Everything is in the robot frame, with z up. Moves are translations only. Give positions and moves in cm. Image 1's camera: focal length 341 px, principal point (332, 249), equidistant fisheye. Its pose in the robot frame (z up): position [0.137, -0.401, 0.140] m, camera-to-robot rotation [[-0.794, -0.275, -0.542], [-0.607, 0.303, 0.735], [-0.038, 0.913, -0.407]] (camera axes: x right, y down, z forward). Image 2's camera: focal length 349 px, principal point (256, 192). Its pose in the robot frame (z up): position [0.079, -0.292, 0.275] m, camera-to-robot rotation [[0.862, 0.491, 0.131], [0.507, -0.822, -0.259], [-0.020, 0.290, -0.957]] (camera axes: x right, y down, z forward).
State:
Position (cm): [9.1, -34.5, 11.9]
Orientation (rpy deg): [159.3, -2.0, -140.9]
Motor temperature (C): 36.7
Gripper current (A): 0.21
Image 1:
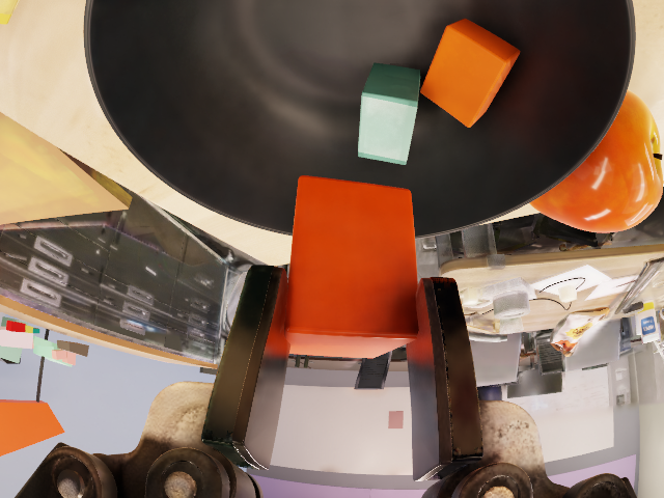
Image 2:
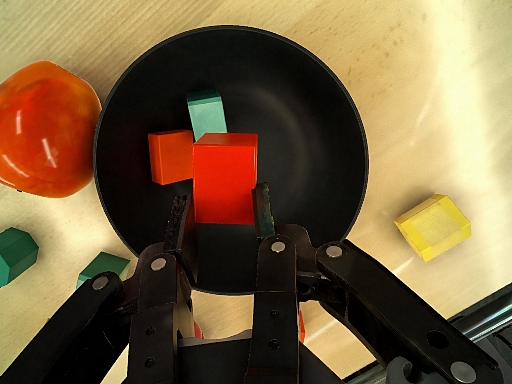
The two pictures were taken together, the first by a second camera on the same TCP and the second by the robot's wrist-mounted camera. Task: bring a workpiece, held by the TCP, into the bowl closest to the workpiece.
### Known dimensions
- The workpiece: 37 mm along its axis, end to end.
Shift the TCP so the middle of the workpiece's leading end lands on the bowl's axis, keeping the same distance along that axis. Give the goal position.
[9.4, -35.7, 11.9]
